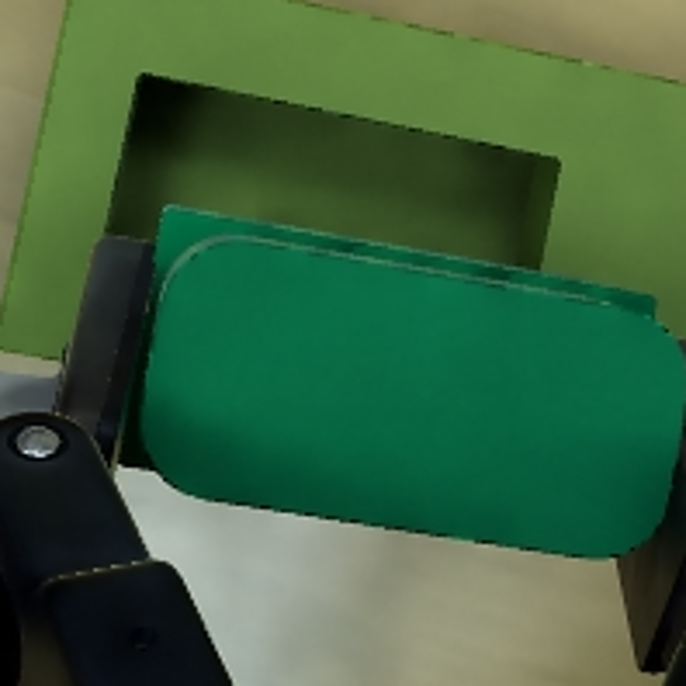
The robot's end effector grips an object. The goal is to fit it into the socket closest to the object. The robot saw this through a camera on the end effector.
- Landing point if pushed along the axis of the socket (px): [352, 340]
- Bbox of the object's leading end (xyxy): [121, 203, 580, 487]
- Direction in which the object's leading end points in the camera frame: [-0.15, 0.07, 0.99]
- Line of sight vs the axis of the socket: 6 degrees

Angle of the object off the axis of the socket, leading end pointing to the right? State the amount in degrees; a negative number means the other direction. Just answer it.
-1

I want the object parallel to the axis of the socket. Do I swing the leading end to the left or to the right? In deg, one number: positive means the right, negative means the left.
1
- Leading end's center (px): [357, 346]

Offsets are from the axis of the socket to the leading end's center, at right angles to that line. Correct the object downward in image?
No

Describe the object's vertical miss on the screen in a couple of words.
Too far down

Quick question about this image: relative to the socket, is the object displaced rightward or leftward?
It's displaced rightward.

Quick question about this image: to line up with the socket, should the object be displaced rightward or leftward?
It should be displaced leftward.
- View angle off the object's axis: 9 degrees
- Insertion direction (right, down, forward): [-0.14, 0.03, 0.99]
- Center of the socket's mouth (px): [331, 226]

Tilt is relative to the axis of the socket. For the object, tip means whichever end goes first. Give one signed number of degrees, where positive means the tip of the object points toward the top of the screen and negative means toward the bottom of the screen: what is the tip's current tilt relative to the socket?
-2
